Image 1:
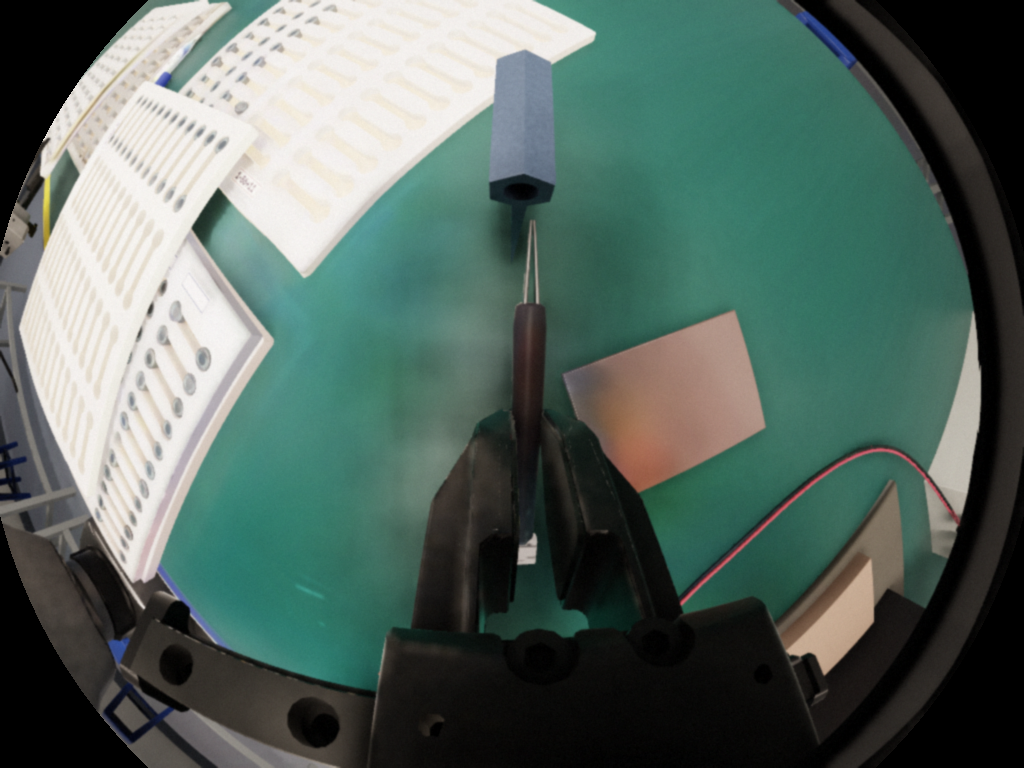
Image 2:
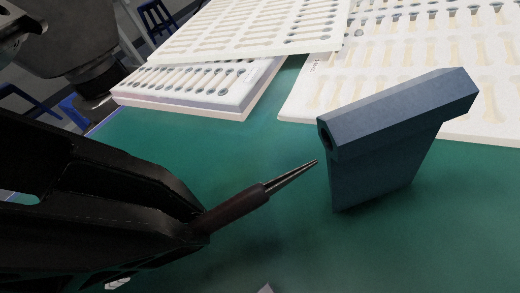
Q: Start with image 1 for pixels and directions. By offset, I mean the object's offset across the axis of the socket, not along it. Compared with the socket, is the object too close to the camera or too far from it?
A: Too far
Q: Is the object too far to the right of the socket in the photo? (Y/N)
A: Y
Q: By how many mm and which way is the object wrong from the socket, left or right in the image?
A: 3.0 mm right
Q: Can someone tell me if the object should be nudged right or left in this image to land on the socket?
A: It should be nudged left.
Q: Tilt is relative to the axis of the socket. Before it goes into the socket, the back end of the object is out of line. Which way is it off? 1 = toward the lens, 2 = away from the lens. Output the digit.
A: 2
